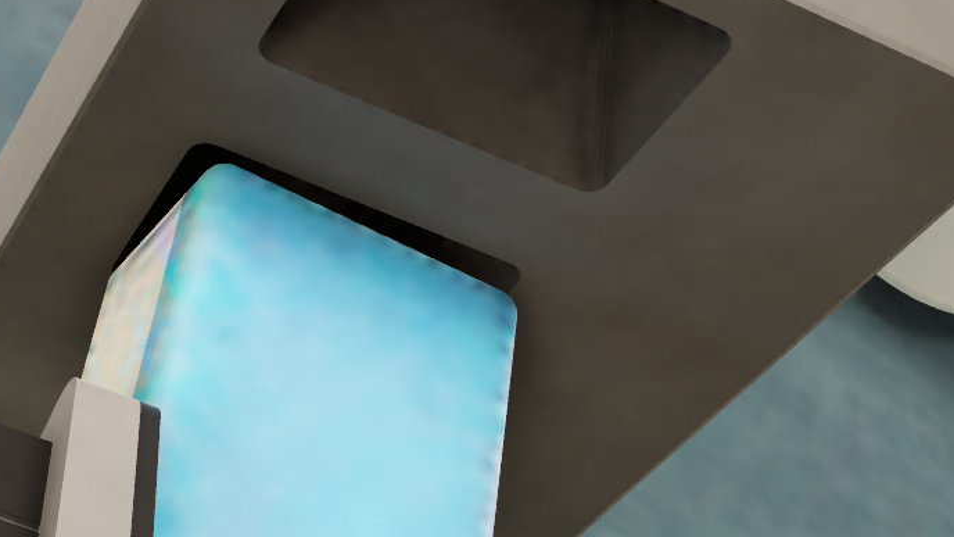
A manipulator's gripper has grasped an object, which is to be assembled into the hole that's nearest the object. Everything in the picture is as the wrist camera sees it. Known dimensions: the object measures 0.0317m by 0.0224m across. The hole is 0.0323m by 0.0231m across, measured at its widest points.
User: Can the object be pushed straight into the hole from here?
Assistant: No. Twist the object 5.4° counterclockwise, as seen from its rear end. Then slide it straight in.

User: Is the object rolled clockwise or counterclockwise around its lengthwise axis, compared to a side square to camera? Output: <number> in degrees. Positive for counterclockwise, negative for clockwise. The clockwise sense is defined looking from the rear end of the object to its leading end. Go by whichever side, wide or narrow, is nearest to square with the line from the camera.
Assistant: -22.7
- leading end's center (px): [314, 280]
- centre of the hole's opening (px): [313, 273]
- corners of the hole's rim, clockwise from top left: [196, 137], [528, 270], [415, 394], [105, 276]

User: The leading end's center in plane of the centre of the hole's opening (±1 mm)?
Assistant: yes
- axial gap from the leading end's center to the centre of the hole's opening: 0.9 mm
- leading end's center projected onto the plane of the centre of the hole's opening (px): [316, 273]
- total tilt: 1.6°
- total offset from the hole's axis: 0.3 mm
